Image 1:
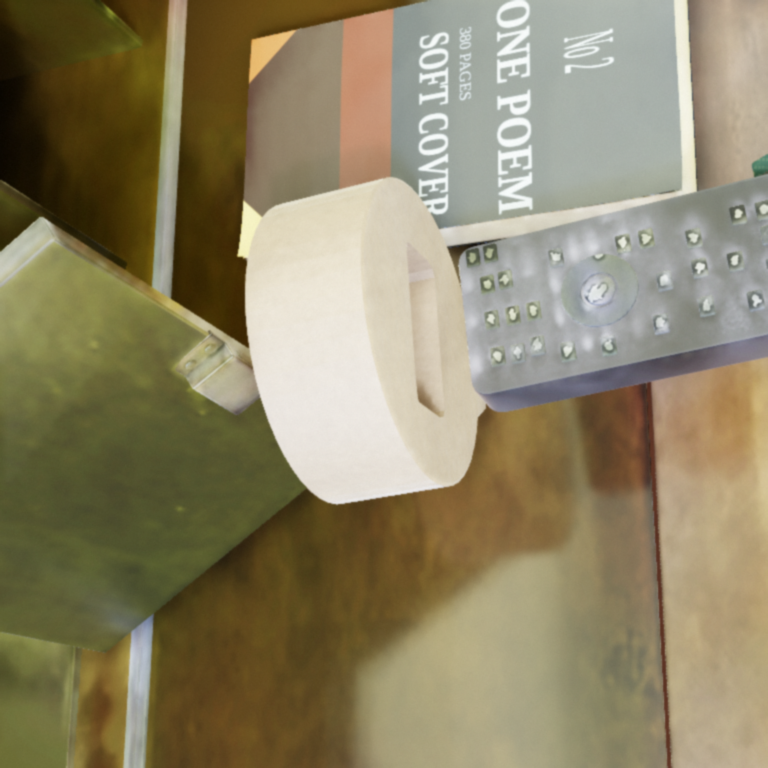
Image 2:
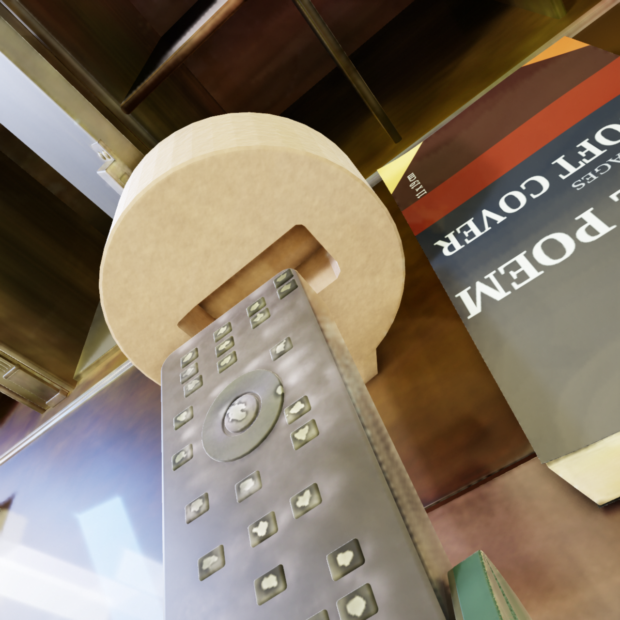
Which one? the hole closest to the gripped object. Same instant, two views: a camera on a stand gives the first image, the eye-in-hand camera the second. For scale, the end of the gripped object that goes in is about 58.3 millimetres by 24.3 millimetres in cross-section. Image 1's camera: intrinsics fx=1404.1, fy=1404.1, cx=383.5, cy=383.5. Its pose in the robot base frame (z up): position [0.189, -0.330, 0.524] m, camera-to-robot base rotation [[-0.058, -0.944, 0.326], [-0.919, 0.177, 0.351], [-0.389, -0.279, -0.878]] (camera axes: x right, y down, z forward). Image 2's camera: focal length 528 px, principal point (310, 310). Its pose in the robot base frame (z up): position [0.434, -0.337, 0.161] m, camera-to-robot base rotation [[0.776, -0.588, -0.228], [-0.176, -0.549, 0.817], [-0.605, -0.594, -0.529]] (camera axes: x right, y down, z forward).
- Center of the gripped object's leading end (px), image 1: (473, 333)
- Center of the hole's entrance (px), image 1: (425, 331)
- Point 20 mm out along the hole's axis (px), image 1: (476, 320)
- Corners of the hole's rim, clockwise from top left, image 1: (406, 239), (433, 267), (445, 421), (417, 400)
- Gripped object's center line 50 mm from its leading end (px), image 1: (609, 302)
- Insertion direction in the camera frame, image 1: [-0.92, 0.18, 0.35]
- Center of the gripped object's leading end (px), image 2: (244, 330)
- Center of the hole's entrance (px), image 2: (260, 297)
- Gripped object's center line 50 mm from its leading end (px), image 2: (268, 436)
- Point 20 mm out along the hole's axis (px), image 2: (265, 327)
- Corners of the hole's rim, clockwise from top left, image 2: (173, 323), (300, 221), (345, 271), (225, 363)
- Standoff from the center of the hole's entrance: 19.5 mm
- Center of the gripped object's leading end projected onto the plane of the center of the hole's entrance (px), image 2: (240, 301)
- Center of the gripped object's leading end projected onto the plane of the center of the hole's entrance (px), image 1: (422, 343)

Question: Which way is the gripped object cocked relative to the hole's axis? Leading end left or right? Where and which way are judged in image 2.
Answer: Left

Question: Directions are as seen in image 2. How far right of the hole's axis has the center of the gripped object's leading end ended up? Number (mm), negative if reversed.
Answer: -7.5

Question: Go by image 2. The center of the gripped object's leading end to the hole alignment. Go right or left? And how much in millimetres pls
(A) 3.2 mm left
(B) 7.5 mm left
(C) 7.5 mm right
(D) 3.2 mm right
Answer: C

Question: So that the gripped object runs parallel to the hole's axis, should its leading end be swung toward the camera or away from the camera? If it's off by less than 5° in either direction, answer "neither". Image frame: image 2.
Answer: neither

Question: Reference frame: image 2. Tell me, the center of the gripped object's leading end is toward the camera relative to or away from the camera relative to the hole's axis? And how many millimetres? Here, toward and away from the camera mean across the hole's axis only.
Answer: Away, 0.2 mm

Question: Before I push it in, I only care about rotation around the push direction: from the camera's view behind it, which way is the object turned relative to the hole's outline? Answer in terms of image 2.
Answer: Clockwise

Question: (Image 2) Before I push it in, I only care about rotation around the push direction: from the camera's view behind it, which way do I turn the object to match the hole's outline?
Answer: Counterclockwise

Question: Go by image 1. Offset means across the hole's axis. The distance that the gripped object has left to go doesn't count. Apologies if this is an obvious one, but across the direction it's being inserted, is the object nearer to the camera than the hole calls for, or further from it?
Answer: nearer

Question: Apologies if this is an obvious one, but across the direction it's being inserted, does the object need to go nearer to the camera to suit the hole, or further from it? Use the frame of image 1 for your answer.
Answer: further
